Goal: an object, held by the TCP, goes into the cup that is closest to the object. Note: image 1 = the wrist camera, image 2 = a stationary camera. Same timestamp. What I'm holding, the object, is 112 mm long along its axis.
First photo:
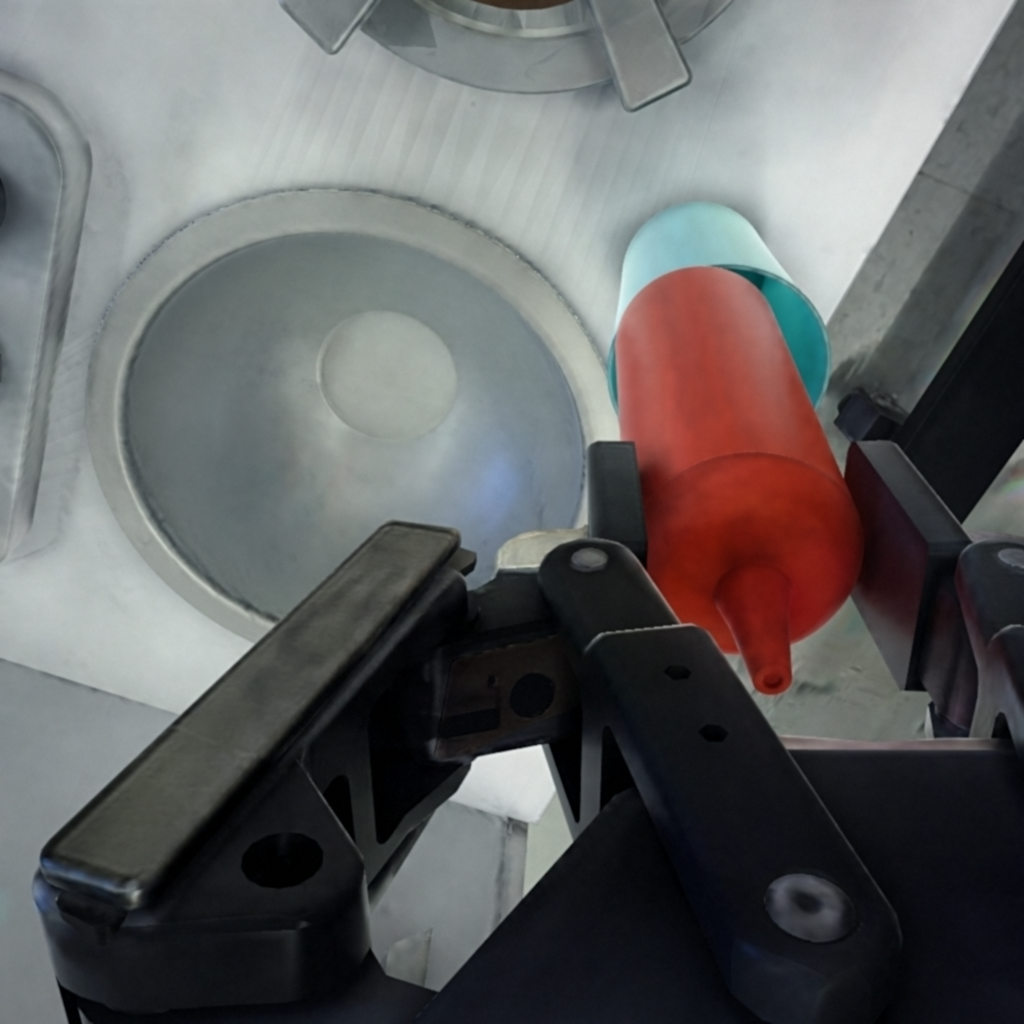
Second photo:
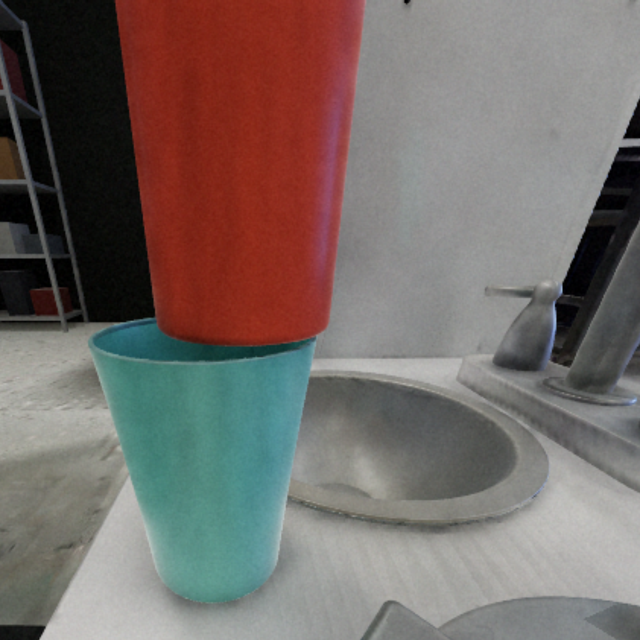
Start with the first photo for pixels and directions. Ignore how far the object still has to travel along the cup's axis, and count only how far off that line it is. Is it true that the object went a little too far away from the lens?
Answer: No

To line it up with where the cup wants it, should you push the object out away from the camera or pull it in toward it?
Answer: Push out

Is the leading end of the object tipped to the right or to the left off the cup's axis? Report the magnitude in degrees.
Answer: Left, 0.3°

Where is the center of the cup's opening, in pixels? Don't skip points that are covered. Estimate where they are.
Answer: (718, 372)

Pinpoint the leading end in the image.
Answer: (694, 340)

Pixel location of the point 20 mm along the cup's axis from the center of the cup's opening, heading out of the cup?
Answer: (727, 412)

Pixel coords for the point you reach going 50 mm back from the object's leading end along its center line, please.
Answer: (719, 449)

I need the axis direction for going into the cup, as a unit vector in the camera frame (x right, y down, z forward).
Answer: [0.06, -0.52, 0.85]

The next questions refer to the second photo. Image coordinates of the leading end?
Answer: (242, 327)

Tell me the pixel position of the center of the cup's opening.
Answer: (205, 331)

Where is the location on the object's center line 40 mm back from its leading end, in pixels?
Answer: (240, 50)

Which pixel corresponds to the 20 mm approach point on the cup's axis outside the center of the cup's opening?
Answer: (199, 225)

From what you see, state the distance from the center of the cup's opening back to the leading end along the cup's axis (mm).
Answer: 2 mm

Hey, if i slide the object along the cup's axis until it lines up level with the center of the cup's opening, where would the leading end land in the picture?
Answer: (242, 336)

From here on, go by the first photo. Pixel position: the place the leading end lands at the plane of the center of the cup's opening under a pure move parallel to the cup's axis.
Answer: (694, 337)
